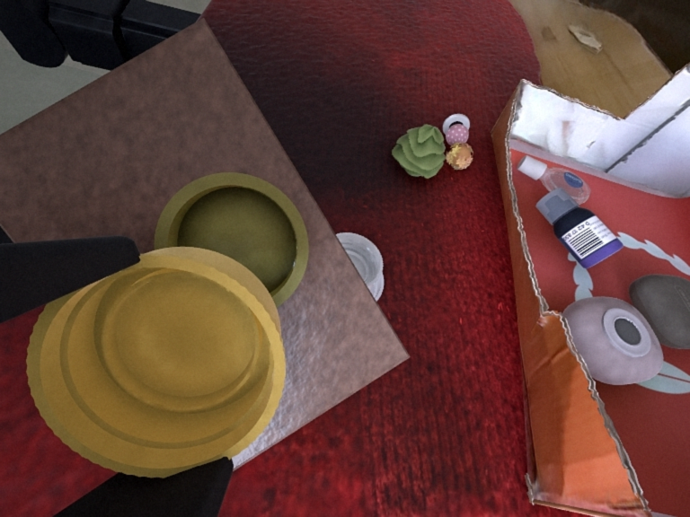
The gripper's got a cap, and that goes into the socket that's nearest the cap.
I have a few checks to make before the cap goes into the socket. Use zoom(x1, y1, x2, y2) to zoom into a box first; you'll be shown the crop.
zoom(0, 120, 390, 510)
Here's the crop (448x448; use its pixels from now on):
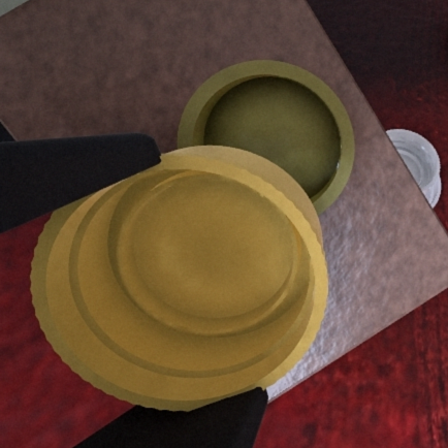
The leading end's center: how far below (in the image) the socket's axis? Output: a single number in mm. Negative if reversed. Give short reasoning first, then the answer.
Leading end at (218, 245), socket at (268, 147)
Gap along the axis ≈ 34.6 mm
Pushed straight in, it lands at (261, 192)
Its miss has a component of 44.6 px down in the image
Scale that way ≈ 4.36 px/mm
Offset = 44.6 / 4.36 = 10.2 mm
So: 10.2
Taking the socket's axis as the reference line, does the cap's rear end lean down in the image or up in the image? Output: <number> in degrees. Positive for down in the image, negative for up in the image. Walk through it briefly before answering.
Leading end at (218, 245)
10 mm back along its center line: (195, 278)
If it were straight, that would be at (195, 273)
The difference has a component of 5.1 px down in the image
At about 7.84 px/mm, that's 5.1 / 7.84 = 0.7 mm
Its rear end leans asin(0.7 / 10) = 4° that way, so its leading end points up in the image
So: 4
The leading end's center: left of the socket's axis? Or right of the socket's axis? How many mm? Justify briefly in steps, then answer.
Leading end at (218, 245), socket at (268, 147)
Gap along the axis ≈ 34.6 mm
Pushed straight in, it lands at (261, 192)
Its miss has a component of 8.9 px left
Scale that way ≈ 4.57 px/mm
Offset = 8.9 / 4.57 = 1.9 mm
So: Left, 1.9 mm
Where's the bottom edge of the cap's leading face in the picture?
(226, 336)
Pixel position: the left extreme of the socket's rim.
(192, 148)
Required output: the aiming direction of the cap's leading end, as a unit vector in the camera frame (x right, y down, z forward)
[-0.14, -0.20, 0.97]
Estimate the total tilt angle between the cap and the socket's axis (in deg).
4 degrees
